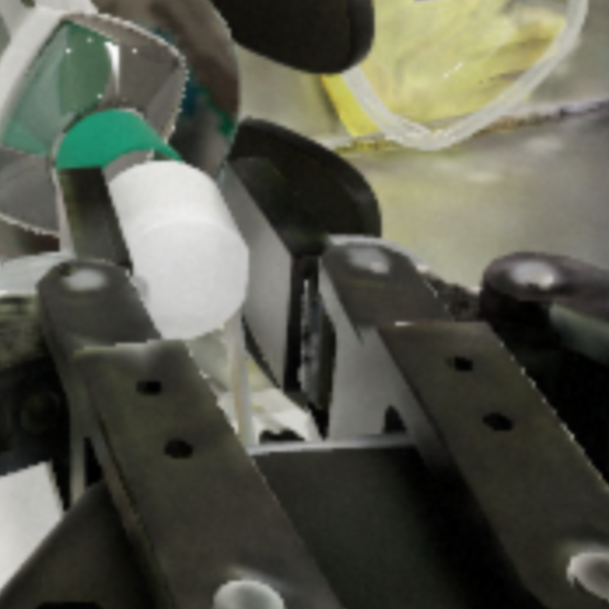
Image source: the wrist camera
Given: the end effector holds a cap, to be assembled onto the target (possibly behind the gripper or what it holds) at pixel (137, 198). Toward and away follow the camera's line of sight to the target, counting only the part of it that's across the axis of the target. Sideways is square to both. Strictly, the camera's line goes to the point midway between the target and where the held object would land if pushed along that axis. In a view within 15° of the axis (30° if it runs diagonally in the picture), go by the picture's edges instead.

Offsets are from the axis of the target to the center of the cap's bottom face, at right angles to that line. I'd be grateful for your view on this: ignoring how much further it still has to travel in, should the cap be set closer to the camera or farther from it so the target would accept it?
closer

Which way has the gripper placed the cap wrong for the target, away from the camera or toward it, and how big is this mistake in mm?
Away from the camera, 2 mm.

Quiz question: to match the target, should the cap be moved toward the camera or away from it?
Toward it

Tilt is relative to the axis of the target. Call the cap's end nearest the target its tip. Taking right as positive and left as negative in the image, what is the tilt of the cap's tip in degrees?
9°

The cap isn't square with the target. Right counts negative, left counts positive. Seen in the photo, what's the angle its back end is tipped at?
9°

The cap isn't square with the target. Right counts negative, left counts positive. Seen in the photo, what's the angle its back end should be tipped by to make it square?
-9°
